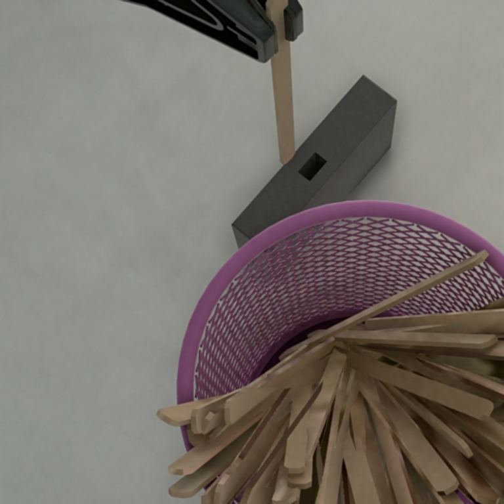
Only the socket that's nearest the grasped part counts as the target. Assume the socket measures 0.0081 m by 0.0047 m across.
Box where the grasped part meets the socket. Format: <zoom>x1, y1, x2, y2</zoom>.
<zoom>220, 90, 370, 240</zoom>
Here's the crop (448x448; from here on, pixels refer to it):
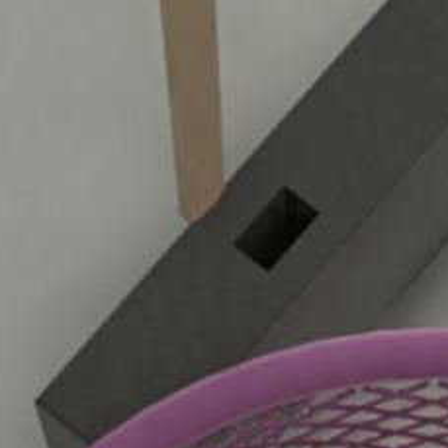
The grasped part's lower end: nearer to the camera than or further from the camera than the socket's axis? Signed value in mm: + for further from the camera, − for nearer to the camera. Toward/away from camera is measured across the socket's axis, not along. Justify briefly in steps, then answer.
Lower end at (202, 205), socket at (276, 228)
Gap along the axis ≈ 24.4 mm
Pushed straight in, it lands at (211, 283)
Its miss has a component of 49.5 px nearer to the camera
Scale that way ≈ 9.62 px/mm
Offset = 49.5 / 9.62 = 5.1 mm
Final answer: -5.1
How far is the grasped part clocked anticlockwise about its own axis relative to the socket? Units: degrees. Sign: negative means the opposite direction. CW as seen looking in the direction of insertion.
-4
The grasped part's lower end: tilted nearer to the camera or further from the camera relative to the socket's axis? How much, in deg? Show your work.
Lower end at (202, 205)
50 mm back along its center line: (189, 25)
If it were straight, that would be at (180, 5)
The difference has a component of 19.7 px nearer to the camera
At about 11.81 px/mm, that's 19.7 / 11.81 = 1.7 mm
Its back end leans asin(1.7 / 50) = 2° that way, so its lower end points further from the camera
Final answer: 2° further
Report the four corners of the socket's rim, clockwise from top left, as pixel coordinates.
(284, 184), (320, 213), (268, 273), (232, 244)
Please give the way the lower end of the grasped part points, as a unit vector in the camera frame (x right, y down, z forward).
[0.05, 0.21, 0.98]
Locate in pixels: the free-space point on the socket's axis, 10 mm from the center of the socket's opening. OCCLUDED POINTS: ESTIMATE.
(274, 196)
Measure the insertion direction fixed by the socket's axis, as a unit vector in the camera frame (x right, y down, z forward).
[0.06, 0.24, 0.97]
